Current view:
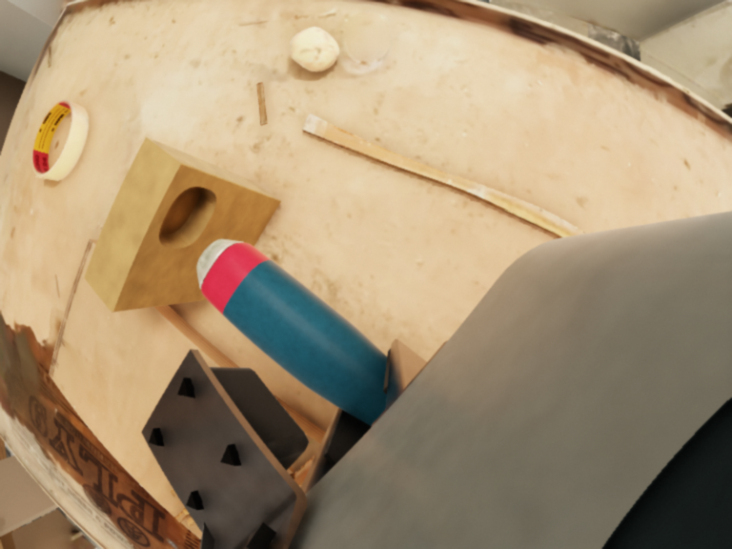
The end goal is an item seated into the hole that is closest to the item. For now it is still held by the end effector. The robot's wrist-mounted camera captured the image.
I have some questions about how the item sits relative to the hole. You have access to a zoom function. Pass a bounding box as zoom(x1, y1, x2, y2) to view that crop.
zoom(90, 120, 390, 420)
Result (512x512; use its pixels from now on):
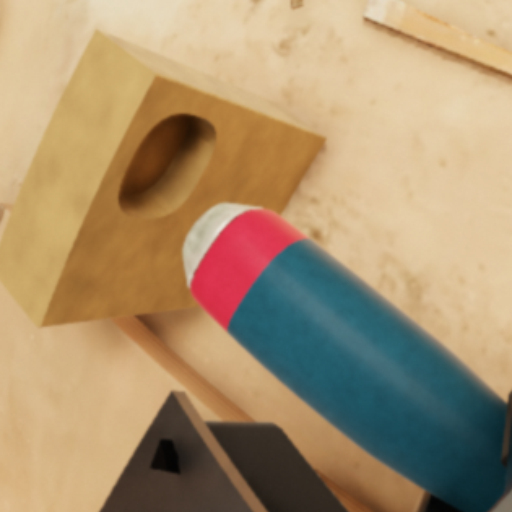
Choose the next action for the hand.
Swing the item's rear end 9 deg towards the camera, pivoting on its leading end. Move the item 0.63 cm up in the image and 0.21 cm away from the camera. Then push it straight in.
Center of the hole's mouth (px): (169, 168)
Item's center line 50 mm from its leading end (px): (344, 348)
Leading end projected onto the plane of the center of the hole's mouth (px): (151, 182)
